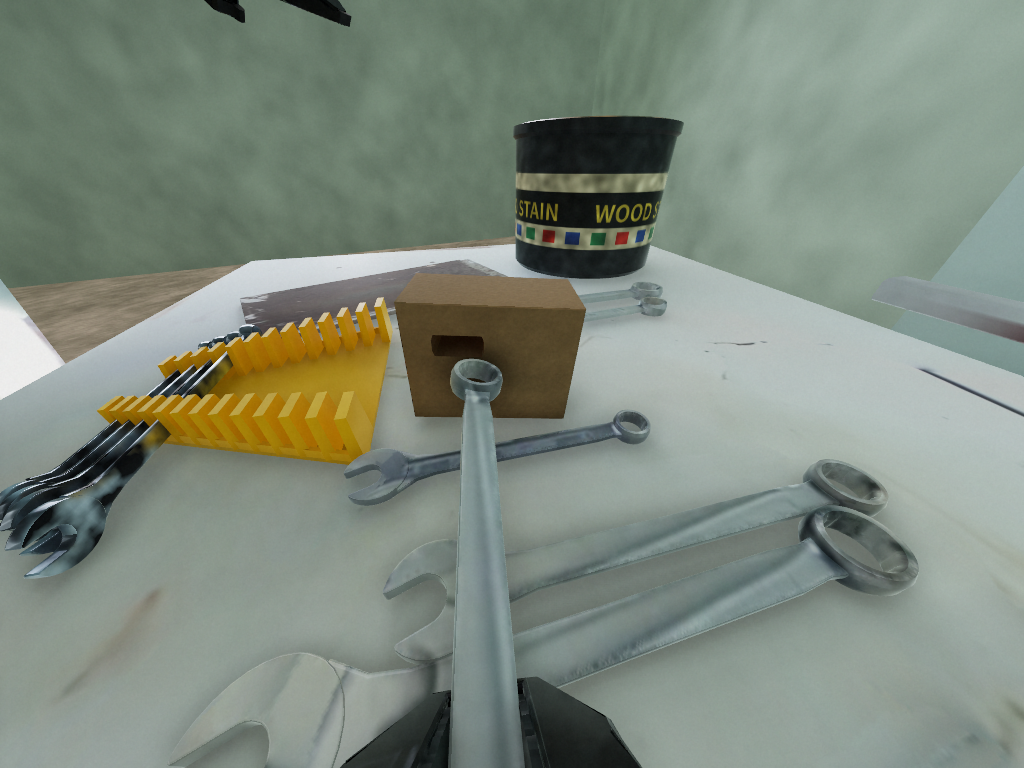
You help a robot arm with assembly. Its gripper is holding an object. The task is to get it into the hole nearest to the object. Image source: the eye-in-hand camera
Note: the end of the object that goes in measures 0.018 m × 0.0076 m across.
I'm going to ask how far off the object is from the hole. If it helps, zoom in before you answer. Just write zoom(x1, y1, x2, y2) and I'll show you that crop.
zoom(380, 290, 600, 510)
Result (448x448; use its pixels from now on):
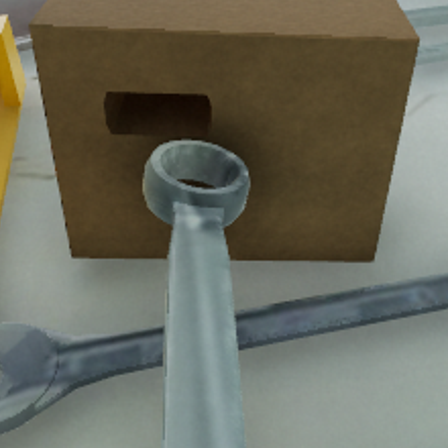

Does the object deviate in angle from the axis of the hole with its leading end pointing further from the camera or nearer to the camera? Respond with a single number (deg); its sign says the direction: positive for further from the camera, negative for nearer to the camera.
2

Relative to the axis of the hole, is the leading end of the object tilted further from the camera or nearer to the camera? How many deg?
further, 2 degrees

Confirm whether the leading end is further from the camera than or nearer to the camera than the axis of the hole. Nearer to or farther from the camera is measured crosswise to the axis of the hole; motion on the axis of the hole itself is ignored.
further

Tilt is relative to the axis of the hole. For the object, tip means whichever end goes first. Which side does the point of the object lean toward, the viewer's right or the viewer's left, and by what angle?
The viewer's left, 4°

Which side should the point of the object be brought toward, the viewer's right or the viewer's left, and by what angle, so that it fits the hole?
The viewer's right, 4°

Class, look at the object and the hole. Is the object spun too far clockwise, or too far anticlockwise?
clockwise

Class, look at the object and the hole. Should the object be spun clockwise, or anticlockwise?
anticlockwise

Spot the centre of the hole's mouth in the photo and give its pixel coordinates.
(158, 115)

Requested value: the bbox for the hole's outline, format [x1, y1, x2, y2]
[102, 91, 211, 137]

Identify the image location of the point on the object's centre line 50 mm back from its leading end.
(200, 377)

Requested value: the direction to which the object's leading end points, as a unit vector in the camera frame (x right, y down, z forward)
[-0.11, -0.57, 0.82]

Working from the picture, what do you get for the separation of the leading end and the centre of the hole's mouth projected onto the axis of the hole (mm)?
3.0 mm

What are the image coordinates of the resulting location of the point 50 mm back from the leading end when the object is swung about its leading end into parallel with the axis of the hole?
(170, 385)

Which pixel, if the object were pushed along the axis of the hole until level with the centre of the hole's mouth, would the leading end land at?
(197, 147)
